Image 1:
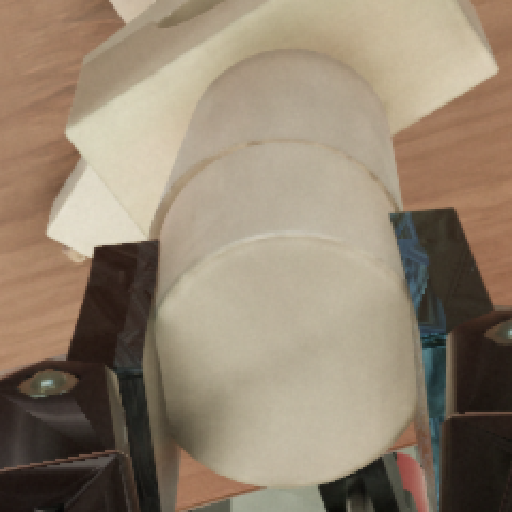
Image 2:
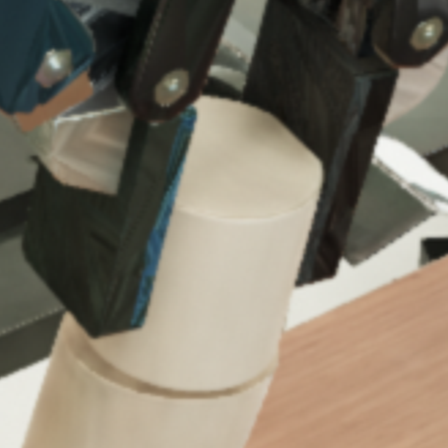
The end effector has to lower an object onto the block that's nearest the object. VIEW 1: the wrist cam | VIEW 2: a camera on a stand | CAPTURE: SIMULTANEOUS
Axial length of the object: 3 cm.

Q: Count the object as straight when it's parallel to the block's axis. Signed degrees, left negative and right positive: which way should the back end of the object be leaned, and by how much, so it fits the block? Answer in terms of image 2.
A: -3.1°
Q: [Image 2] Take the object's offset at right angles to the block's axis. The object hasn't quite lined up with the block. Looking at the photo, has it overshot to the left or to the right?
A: It has overshot to the right.
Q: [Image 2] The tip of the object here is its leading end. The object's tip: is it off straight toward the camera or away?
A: Away, by 5.2°.
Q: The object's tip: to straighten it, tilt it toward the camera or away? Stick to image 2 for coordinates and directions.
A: Toward, by 5.2°.
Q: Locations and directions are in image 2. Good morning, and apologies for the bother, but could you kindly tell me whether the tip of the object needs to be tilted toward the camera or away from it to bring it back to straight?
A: Toward
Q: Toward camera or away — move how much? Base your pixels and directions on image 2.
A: 1.6 mm away from the camera.
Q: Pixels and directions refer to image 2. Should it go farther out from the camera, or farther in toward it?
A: Farther out from the camera, 1.6 mm.
